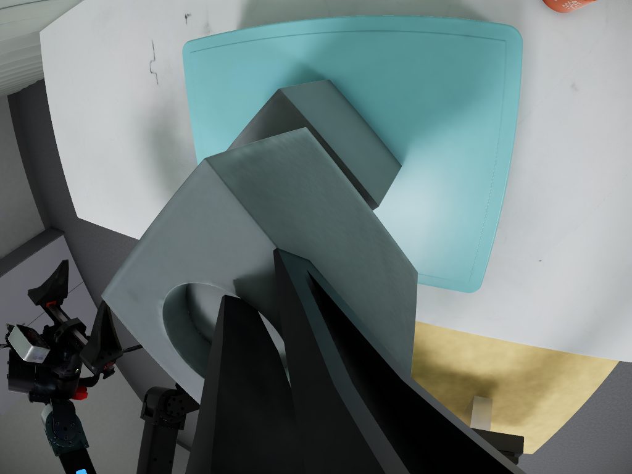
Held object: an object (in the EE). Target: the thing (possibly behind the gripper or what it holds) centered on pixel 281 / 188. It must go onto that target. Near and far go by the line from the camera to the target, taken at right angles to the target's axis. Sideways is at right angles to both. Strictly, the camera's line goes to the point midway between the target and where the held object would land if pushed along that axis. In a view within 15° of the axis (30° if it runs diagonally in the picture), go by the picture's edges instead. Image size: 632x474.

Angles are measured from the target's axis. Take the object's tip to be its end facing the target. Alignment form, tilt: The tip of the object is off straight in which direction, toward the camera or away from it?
The tip is off straight by 9° away from the camera.
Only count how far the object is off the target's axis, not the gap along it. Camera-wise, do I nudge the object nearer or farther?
farther
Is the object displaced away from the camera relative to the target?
No
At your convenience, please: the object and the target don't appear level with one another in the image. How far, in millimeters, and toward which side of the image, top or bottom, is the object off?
Toward the bottom, 32 mm
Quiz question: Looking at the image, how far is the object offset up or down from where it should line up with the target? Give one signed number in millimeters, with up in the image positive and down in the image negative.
-32 mm
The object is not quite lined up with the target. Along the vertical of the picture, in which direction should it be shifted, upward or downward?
Upward
